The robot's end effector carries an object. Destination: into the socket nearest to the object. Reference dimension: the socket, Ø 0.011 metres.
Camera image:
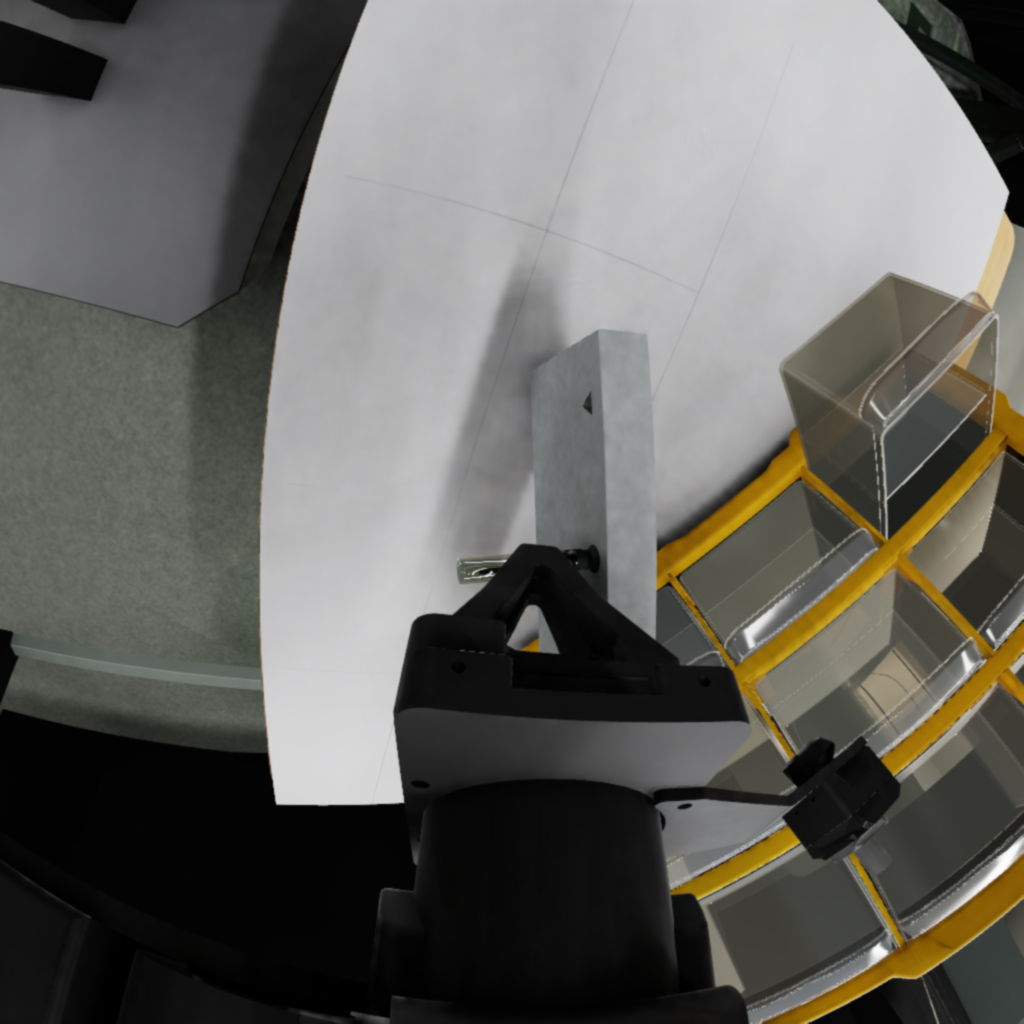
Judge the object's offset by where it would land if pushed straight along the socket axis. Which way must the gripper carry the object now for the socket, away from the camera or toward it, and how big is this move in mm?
Toward the camera, 2.4 mm.

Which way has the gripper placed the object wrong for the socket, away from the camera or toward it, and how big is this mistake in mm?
Away from the camera, 2.4 mm.
